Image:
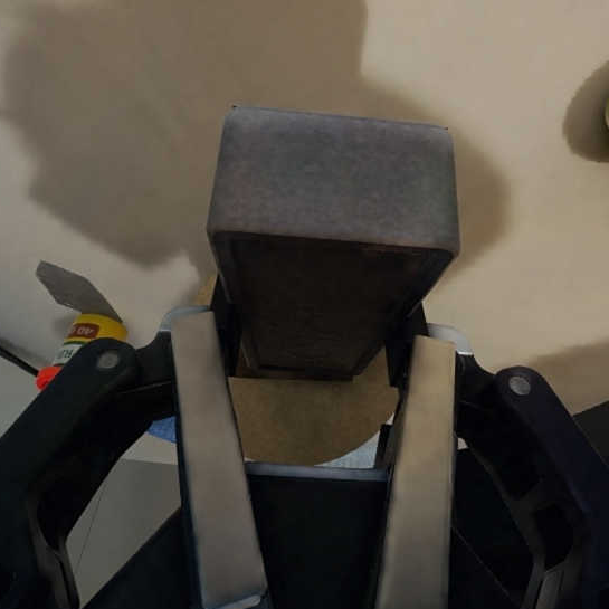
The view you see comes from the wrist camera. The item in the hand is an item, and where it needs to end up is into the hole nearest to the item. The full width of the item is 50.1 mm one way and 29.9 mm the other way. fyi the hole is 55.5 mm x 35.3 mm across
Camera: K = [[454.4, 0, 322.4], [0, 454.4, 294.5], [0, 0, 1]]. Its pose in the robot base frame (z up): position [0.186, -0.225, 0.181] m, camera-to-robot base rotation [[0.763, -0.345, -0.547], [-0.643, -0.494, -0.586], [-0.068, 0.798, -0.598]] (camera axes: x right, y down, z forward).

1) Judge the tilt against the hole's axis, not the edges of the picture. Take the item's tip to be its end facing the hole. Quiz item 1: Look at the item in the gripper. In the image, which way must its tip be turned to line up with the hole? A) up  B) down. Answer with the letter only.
A

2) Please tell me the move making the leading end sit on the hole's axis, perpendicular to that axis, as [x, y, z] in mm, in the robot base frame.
[-5.2, 4.1, -0.9]

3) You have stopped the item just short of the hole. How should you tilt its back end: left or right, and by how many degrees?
Left, 10°

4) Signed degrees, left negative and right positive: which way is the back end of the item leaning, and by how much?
+10°

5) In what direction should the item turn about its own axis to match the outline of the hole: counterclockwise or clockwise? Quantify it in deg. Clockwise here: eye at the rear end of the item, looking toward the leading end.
0°

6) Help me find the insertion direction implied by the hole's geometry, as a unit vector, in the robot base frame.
[-0.55, -0.76, -0.34]

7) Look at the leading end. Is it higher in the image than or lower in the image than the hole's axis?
Lower

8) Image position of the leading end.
(306, 341)

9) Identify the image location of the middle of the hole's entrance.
(294, 341)

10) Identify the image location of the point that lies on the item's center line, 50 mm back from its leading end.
(314, 303)

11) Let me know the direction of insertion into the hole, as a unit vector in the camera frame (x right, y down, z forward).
[0.09, 0.30, 0.95]

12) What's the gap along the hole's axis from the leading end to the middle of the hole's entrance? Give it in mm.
Can't tell exactly from nearly end-on: roughly 0 to 10 mm. A look from the side would settle it.

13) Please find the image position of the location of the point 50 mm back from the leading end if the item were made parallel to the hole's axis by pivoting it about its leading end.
(288, 312)

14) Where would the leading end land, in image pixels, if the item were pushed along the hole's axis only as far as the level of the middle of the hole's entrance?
(308, 343)

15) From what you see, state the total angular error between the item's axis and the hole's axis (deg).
11°
